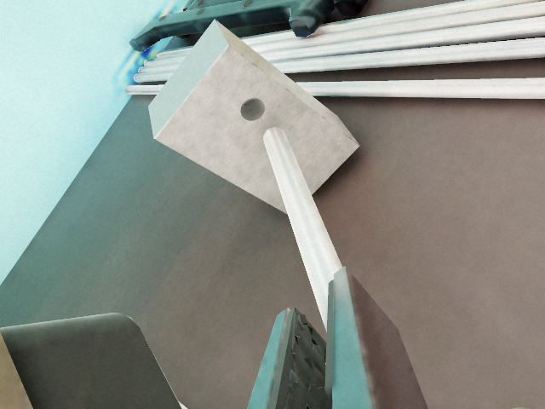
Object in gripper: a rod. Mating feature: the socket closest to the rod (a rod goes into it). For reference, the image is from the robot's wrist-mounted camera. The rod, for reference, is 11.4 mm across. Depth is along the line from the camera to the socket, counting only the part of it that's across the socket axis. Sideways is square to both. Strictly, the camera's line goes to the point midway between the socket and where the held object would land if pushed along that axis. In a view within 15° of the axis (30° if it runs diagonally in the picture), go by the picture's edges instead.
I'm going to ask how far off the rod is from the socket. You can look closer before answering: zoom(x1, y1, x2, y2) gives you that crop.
zoom(220, 90, 330, 200)
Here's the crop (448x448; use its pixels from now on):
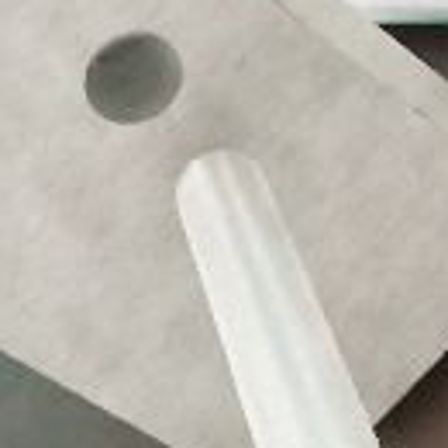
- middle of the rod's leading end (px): (221, 192)
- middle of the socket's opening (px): (133, 78)
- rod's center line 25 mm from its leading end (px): (253, 277)
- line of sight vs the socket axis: 30.6°
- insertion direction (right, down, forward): [-0.26, -0.60, 0.75]
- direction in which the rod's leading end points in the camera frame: [-0.15, -0.51, 0.85]
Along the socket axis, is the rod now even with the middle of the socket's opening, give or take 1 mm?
no
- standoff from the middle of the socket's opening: 16 mm
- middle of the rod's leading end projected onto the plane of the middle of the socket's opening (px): (188, 130)
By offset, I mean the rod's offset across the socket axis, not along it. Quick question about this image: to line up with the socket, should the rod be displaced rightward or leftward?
It should be displaced leftward.
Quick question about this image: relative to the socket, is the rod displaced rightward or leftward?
It's displaced rightward.
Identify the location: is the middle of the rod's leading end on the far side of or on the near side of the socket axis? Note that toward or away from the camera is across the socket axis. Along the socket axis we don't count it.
far side
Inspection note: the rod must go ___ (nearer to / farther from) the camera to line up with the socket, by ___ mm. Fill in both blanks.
Nearer to, 11 mm
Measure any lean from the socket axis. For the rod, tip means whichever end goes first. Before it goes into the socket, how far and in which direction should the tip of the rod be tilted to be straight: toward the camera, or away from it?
9.9° toward the camera
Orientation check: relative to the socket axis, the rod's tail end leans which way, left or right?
left
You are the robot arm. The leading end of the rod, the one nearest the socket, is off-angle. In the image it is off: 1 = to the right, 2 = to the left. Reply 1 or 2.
1
